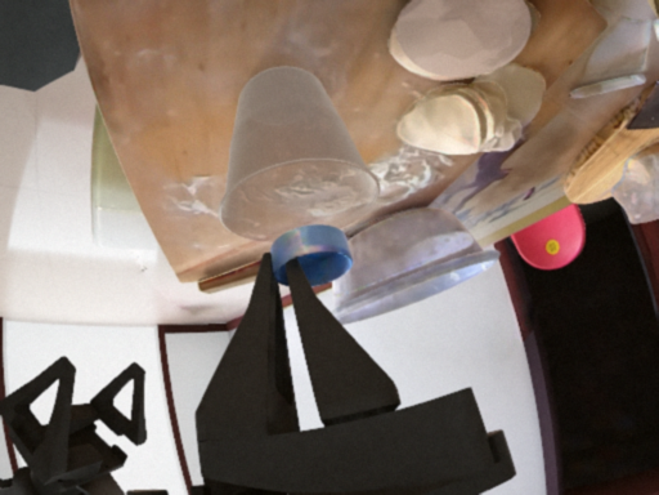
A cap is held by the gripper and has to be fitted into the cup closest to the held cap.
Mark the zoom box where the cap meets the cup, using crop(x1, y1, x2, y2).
crop(100, 90, 400, 390)
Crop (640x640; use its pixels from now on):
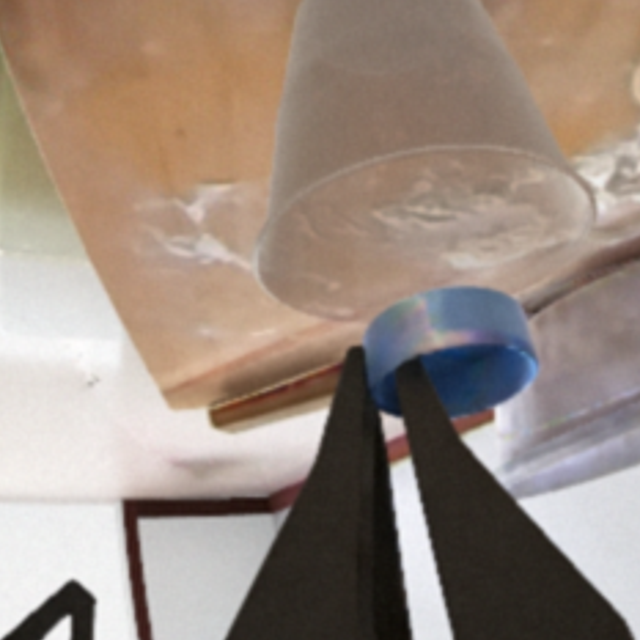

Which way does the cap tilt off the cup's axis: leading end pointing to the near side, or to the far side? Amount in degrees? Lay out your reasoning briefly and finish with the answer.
If it were straight, the cap would be seen about 70° from end-on
It's seen about 61° from end-on
Its rear end leans 70 - 61 = 9° to the near side, so its leading end points to the far side
=> 9° to the far side
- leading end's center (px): (444, 330)
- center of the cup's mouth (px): (427, 253)
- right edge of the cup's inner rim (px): (591, 224)
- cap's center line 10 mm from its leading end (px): (453, 374)
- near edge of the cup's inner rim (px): (409, 156)
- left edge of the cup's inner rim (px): (264, 286)
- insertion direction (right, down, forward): [-0.20, -0.92, 0.33]
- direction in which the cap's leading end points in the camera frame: [-0.20, -0.86, 0.47]
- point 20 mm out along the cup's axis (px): (444, 340)
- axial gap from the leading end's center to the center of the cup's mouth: 17.9 mm
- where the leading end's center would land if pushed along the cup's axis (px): (429, 253)
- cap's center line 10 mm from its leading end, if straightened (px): (453, 377)
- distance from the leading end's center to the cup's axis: 0.4 mm
